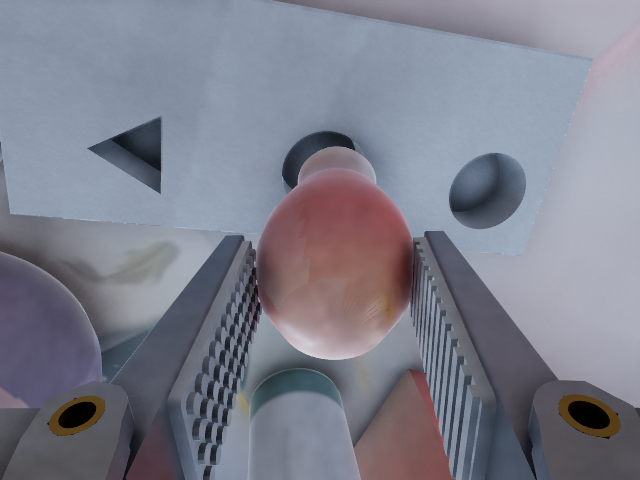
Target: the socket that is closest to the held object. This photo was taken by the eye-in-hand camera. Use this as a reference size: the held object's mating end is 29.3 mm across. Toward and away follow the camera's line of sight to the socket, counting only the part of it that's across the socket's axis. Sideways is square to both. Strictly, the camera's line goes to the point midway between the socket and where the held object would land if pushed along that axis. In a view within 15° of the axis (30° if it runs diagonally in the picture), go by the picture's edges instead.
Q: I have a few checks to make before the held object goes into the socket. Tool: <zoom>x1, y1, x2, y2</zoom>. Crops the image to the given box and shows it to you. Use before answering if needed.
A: <zoom>160, 80, 520, 440</zoom>
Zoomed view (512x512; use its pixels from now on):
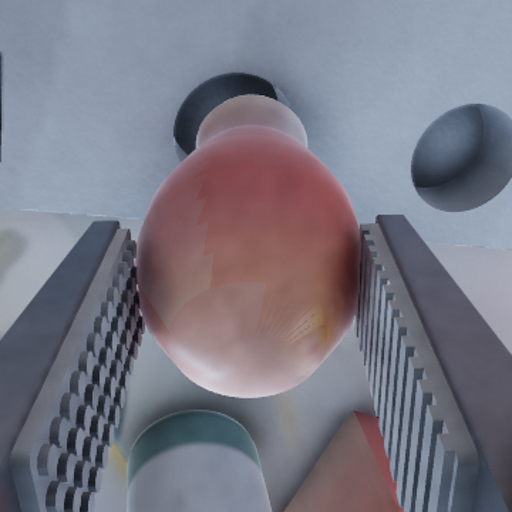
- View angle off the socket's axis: 18°
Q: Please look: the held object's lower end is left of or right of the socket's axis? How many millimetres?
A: Right, 2.6 mm
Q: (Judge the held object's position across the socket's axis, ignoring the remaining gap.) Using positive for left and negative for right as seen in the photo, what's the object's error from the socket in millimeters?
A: -2.6 mm
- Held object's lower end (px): (251, 142)
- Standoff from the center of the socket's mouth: 7.4 mm
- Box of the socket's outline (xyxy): [173, 72, 295, 191]
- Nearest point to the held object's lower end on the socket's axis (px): (239, 142)
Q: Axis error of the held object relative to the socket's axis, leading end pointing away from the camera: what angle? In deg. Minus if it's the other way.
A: -4
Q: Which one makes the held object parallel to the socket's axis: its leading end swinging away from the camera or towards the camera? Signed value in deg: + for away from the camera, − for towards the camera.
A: 4
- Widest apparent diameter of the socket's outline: 123 px
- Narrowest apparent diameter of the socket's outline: 116 px
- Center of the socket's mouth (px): (235, 134)
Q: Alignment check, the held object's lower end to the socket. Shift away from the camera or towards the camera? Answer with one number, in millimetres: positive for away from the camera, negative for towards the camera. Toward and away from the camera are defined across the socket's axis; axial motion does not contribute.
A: -1.7
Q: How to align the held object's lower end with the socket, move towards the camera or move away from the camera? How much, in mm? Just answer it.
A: Towards, 1.7 mm
